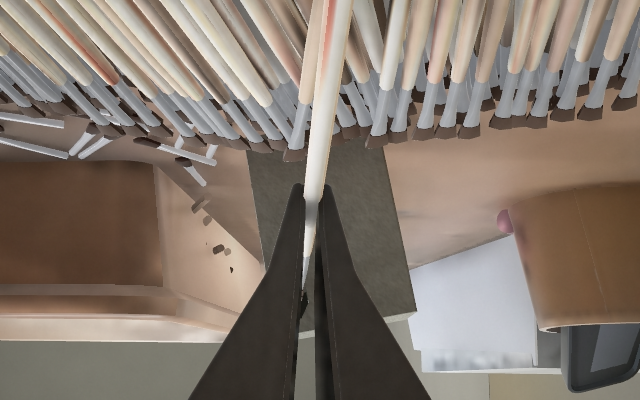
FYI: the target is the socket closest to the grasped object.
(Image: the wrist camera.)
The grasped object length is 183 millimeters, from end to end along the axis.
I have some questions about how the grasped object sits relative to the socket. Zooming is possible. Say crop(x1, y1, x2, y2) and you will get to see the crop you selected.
crop(250, 260, 350, 360)
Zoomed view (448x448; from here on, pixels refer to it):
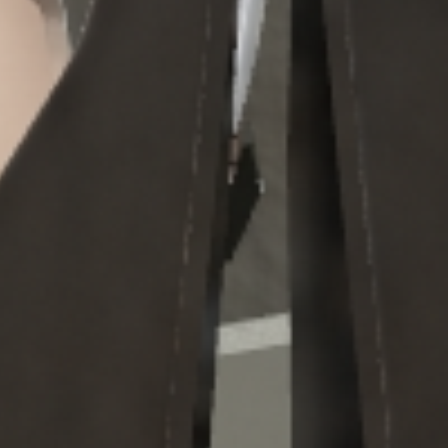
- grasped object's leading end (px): [224, 146]
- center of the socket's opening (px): [218, 191]
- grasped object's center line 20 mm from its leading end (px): [235, 63]
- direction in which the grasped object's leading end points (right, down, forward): [-0.06, 0.39, 0.92]
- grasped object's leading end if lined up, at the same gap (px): [216, 180]
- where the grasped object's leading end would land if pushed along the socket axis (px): [225, 158]

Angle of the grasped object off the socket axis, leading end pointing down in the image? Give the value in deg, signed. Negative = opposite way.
9

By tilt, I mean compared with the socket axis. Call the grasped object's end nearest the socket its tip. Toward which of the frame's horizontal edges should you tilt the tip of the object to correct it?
Toward the top edge

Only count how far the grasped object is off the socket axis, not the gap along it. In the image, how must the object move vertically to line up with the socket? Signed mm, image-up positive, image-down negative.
-2 mm

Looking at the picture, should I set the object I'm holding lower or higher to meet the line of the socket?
lower

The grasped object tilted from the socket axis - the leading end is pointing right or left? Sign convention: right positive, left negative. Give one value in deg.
-3

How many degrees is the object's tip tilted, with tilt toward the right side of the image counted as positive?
-3°
